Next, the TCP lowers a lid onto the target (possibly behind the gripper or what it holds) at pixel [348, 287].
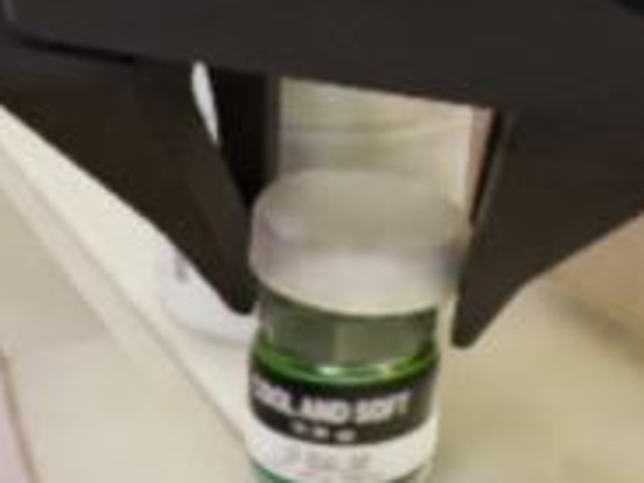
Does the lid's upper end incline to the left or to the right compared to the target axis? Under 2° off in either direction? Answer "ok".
right
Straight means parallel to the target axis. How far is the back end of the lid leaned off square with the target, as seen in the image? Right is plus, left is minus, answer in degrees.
3°
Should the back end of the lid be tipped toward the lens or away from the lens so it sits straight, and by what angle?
Away from the lens, 5°
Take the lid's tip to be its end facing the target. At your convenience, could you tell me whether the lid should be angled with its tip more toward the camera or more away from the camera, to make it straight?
Toward
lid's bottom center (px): [358, 264]
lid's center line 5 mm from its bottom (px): [362, 234]
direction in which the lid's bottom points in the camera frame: [-0.14, 0.92, 0.37]
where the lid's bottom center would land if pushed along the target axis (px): [357, 290]
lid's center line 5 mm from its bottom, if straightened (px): [360, 233]
